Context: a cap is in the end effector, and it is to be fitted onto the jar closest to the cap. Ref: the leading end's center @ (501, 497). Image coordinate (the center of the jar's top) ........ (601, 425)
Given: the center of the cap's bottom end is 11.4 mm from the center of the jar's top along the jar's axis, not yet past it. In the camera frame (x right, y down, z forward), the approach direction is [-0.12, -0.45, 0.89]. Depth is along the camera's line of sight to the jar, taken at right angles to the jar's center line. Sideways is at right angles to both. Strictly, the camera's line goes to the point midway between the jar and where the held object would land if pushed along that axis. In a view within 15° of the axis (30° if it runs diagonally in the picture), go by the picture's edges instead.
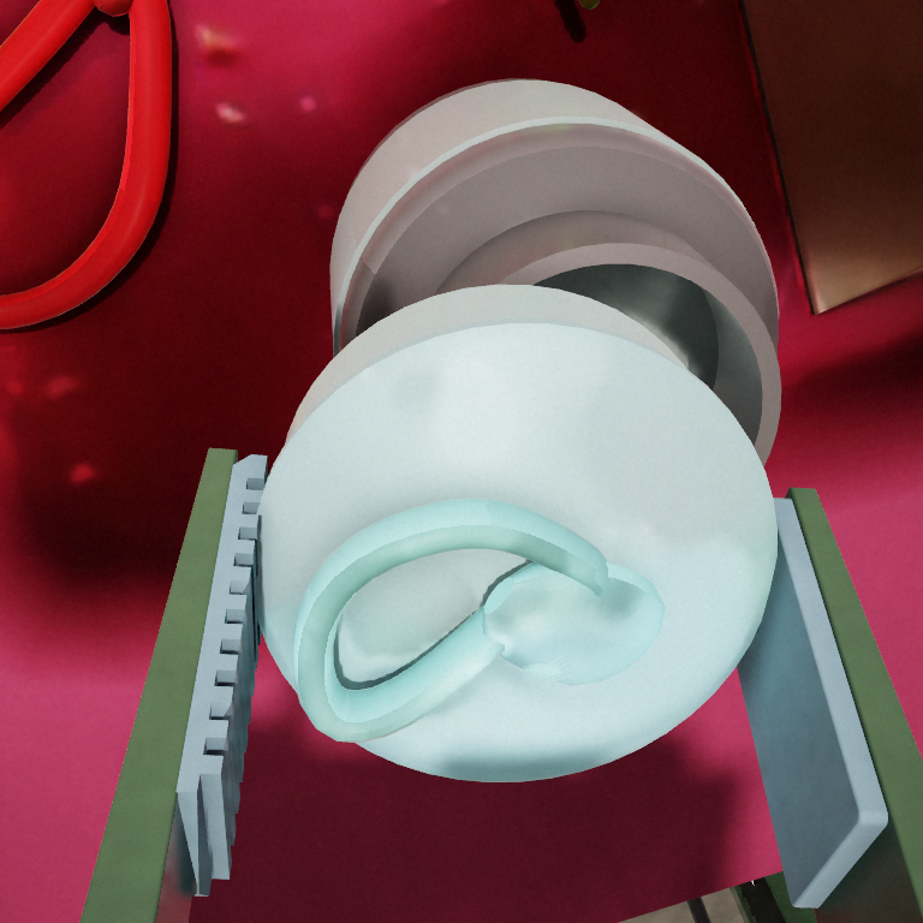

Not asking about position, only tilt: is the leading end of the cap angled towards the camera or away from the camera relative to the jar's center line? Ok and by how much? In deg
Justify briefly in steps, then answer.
If it were straight, the cap would be seen about 30° from end-on
It's seen about 27° from end-on
Its back end leans 30 - 27 = 3° towards the camera, so its leading end points away from the camera
Final answer: Away, 3°

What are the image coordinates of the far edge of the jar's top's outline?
(658, 566)

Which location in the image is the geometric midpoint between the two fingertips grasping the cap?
(507, 534)

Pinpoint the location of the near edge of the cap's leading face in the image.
(411, 301)

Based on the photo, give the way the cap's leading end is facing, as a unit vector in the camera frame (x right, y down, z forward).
[-0.05, -0.42, 0.90]

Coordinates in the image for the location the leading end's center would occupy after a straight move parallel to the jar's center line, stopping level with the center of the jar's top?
(490, 461)

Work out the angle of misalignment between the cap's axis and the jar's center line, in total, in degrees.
4°
